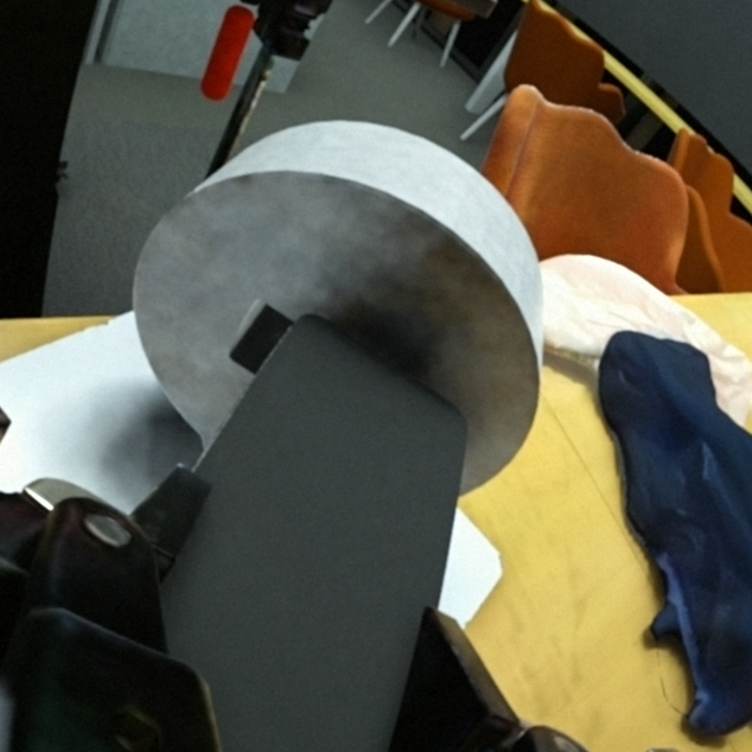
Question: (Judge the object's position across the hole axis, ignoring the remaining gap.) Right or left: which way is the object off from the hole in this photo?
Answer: It's off to the right.
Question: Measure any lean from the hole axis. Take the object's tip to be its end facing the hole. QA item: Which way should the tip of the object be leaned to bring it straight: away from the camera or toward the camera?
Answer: The tip should be leaned 6.7° toward the camera.
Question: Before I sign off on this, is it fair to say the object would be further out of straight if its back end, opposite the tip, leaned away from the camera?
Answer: No
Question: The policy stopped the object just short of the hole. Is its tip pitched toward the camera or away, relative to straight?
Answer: Its tip is pitched away from the camera.
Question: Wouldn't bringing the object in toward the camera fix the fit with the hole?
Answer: No
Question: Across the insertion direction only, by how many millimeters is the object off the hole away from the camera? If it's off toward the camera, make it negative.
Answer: -13.0 mm
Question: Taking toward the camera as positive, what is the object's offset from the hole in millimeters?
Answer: 13.0 mm
